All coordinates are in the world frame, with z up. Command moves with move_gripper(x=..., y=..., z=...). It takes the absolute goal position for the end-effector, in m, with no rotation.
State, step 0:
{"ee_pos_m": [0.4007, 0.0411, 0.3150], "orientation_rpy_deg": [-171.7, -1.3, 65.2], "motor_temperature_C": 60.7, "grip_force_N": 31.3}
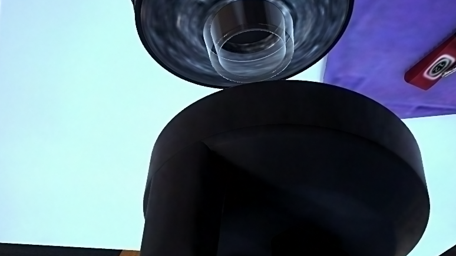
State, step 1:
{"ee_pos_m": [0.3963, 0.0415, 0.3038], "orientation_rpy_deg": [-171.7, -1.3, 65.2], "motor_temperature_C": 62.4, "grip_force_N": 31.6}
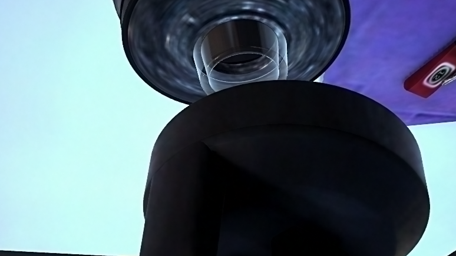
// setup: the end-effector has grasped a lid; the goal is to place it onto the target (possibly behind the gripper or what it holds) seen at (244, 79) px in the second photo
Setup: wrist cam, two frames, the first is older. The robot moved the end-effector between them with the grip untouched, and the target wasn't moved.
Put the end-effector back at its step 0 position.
move_gripper(x=0.4007, y=0.0411, z=0.3150)
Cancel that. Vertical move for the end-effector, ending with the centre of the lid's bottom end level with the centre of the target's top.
move_gripper(x=0.3963, y=0.0415, z=0.2658)
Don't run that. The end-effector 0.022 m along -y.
move_gripper(x=0.3963, y=0.0195, z=0.3038)
